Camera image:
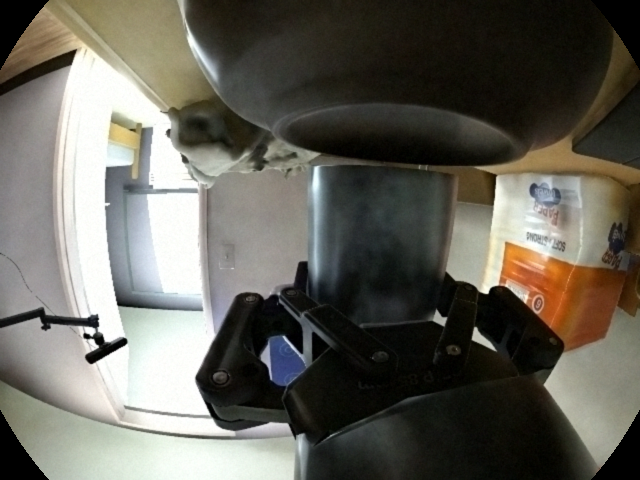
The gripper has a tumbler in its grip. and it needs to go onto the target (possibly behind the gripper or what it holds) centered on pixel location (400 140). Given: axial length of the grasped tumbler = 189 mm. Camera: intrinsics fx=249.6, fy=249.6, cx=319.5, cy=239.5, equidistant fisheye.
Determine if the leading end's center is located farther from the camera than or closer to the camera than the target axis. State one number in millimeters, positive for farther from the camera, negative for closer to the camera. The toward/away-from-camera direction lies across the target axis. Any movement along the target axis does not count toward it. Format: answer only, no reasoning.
+30.9
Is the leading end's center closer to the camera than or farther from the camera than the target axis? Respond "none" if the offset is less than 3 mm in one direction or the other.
farther
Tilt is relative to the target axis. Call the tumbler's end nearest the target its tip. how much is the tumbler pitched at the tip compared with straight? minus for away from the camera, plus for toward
+5°
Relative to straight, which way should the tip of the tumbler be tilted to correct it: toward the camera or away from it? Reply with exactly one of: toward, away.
away
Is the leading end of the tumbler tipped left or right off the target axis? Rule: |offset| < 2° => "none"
none
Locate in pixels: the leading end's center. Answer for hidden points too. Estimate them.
x=383, y=169
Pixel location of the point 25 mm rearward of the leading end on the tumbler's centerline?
x=380, y=215
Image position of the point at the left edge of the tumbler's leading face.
x=311, y=166
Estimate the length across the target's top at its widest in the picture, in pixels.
223
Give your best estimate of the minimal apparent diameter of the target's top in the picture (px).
58
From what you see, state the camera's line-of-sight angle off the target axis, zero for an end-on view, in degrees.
77
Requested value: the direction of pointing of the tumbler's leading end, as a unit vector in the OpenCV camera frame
[0.02, -0.97, -0.26]
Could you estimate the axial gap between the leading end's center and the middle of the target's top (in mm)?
9.5
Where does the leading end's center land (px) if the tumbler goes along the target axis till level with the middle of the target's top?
x=384, y=152
